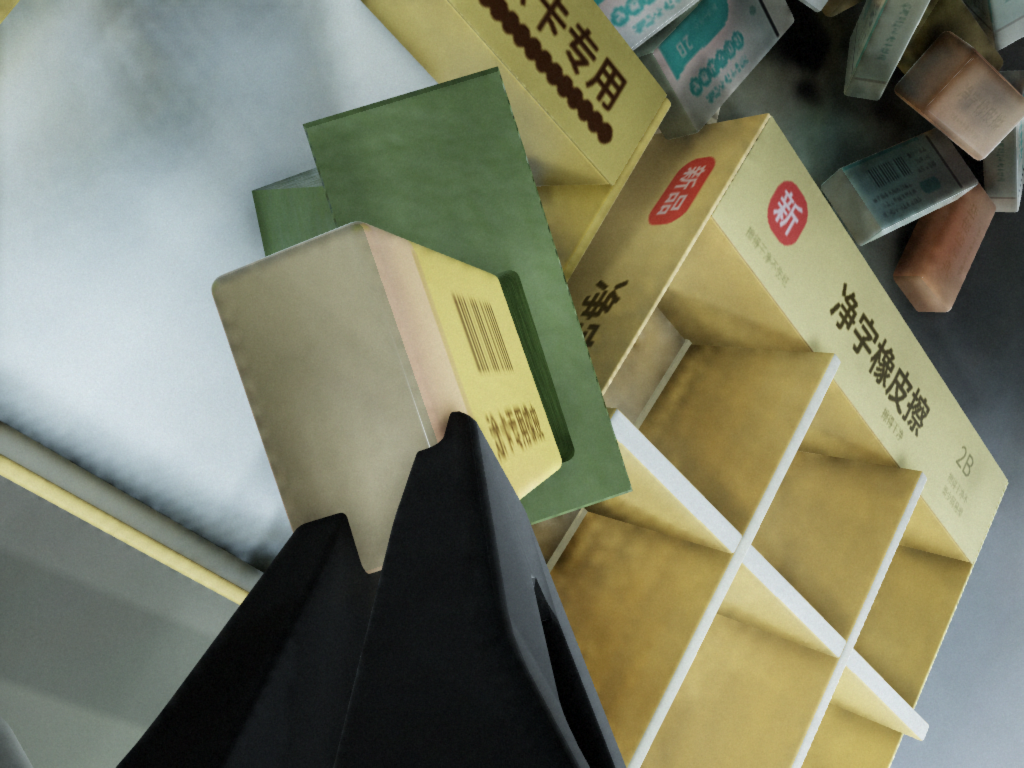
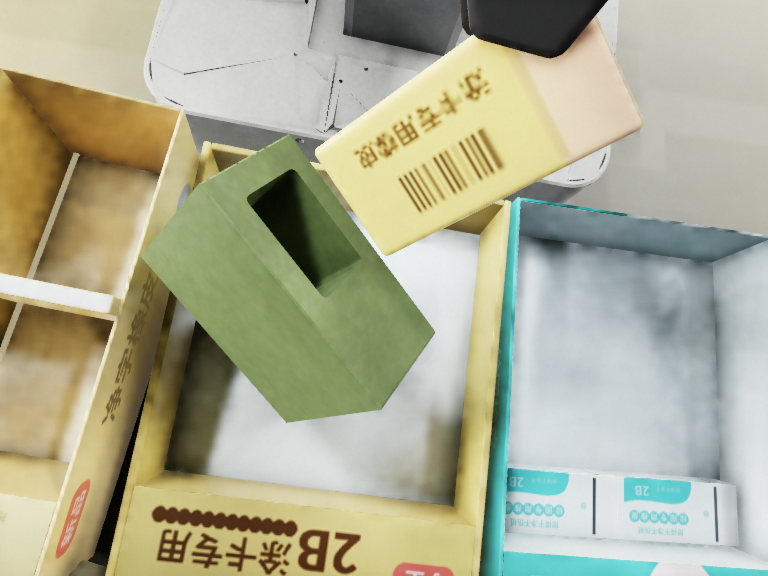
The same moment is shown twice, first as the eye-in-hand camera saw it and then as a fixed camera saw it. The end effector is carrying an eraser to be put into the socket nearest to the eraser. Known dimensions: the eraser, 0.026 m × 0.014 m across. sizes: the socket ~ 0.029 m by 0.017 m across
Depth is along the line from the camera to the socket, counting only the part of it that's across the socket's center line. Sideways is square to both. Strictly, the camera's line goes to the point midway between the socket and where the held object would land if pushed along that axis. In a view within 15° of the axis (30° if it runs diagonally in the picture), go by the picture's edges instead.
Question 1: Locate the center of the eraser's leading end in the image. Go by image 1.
(480, 387)
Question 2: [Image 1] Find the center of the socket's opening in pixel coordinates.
(491, 380)
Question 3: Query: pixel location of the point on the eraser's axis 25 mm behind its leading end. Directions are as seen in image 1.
(428, 394)
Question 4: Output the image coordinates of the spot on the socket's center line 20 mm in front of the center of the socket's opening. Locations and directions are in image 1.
(501, 381)
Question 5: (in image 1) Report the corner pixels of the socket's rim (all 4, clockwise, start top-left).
(403, 302), (516, 267), (577, 457), (465, 494)
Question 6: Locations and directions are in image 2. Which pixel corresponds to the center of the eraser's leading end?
(360, 196)
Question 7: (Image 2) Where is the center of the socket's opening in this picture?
(308, 232)
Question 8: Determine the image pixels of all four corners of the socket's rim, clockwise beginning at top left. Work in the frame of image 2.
(244, 197), (293, 167), (364, 261), (325, 300)
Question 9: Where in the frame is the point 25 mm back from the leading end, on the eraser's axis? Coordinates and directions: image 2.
(461, 134)
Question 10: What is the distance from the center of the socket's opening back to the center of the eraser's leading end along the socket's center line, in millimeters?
18.2
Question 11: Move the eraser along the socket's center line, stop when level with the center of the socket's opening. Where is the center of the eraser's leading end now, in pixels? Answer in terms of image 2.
(315, 227)
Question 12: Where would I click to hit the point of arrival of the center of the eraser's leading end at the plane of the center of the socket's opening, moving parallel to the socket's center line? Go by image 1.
(473, 386)
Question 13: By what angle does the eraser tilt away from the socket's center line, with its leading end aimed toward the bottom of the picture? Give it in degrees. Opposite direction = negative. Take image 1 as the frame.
-1.0
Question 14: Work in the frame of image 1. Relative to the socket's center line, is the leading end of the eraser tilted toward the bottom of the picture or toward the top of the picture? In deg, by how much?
1.0° up
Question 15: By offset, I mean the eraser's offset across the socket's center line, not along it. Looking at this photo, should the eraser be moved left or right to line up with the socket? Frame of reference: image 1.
It should be moved right.
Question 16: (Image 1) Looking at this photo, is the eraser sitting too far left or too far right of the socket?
It's sitting too far left.
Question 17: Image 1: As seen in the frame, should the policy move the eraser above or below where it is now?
Above
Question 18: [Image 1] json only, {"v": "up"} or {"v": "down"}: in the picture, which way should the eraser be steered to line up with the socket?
{"v": "up"}
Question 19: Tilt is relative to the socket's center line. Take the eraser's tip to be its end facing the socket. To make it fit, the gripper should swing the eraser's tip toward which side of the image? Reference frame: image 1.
Left
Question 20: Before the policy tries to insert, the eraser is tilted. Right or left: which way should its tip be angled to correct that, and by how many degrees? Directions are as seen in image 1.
Left, 15.4 degrees
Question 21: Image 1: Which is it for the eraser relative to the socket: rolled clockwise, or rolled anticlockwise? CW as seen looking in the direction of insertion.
Anticlockwise
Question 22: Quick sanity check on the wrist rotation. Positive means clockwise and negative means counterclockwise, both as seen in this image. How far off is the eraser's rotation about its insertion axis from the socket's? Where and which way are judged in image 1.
-1.8°
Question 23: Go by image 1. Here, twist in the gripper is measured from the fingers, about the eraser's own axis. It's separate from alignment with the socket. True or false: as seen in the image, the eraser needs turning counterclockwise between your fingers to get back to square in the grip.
False
